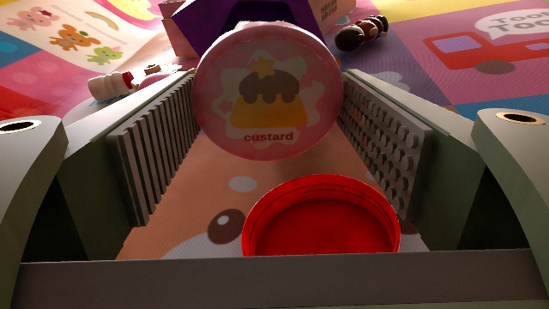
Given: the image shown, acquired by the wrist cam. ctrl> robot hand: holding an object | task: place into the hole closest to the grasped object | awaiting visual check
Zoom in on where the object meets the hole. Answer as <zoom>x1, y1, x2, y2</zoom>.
<zoom>200, 0, 350, 150</zoom>
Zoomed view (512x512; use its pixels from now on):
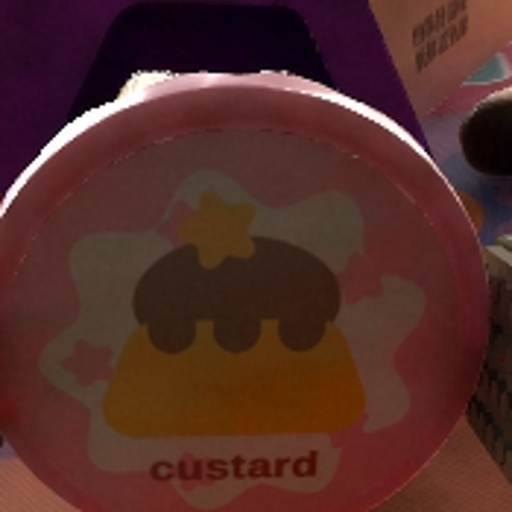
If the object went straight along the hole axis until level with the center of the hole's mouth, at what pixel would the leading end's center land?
(209, 156)
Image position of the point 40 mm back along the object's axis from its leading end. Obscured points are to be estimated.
(234, 349)
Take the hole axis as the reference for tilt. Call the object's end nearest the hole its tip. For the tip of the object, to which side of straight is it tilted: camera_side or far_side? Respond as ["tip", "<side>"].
["tip", "camera_side"]
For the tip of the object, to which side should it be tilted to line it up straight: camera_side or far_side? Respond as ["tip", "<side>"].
["tip", "far_side"]
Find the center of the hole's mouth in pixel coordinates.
(210, 160)
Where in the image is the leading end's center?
(213, 206)
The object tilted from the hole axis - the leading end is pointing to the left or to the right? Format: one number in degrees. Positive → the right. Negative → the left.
-1
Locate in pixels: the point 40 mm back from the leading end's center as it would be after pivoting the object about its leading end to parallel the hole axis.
(224, 332)
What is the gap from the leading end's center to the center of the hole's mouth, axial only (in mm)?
23 mm
